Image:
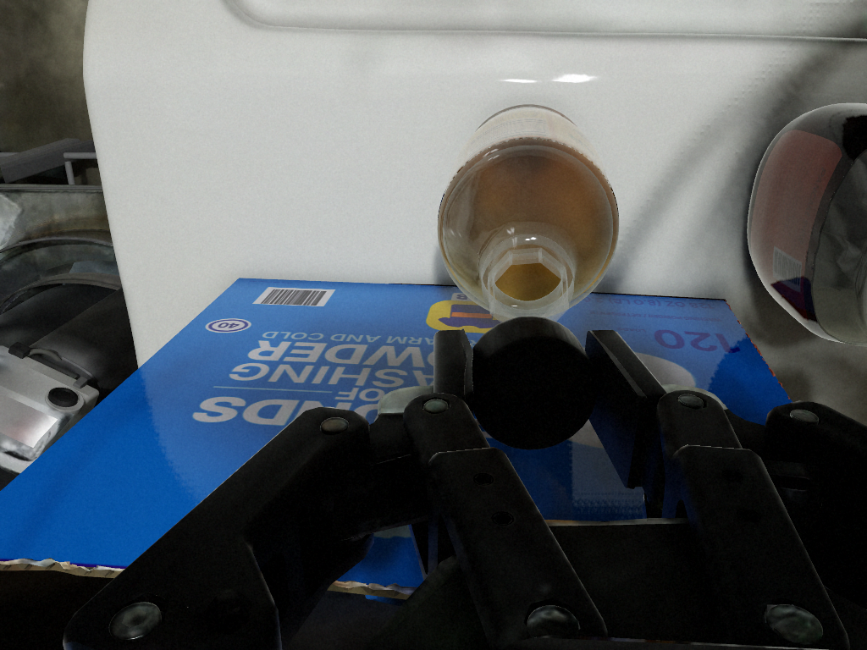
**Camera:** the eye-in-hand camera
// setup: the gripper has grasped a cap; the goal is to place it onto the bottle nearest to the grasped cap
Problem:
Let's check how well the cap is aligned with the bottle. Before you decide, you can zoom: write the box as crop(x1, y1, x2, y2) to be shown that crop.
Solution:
crop(400, 140, 700, 440)
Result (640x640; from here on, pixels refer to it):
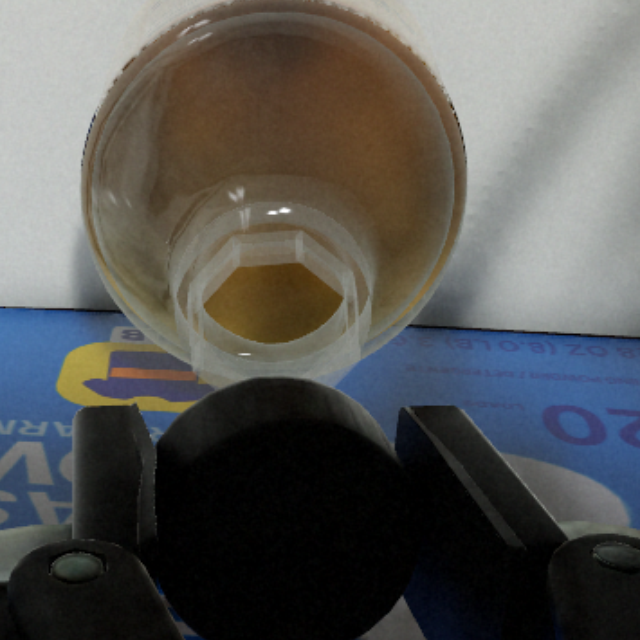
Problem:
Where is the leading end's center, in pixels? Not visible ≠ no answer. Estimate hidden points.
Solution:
[268, 496]
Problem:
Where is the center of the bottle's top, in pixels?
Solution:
[274, 335]
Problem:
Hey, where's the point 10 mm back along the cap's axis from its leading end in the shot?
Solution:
[284, 535]
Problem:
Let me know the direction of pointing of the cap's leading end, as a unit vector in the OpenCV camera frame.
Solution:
[-0.05, -0.36, 0.93]
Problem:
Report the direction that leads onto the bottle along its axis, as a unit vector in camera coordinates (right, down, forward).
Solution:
[0.12, -0.41, 0.90]
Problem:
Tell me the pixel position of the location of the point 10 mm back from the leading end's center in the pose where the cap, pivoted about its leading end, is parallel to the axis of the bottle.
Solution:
[268, 540]
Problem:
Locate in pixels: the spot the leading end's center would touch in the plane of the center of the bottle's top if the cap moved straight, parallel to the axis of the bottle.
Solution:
[268, 371]
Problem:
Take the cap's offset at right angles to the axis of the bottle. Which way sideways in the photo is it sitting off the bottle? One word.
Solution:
left
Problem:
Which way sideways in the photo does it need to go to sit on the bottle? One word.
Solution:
right
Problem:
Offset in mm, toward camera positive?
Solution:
-5.3 mm
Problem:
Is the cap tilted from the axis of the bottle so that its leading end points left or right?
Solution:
Left
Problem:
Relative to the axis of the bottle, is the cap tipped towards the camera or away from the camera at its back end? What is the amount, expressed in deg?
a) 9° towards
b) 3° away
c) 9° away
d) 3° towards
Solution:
d
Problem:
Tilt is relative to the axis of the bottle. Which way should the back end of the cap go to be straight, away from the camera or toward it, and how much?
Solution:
Away from the camera, 3 degrees.
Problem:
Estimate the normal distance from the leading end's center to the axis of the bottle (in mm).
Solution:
5.4
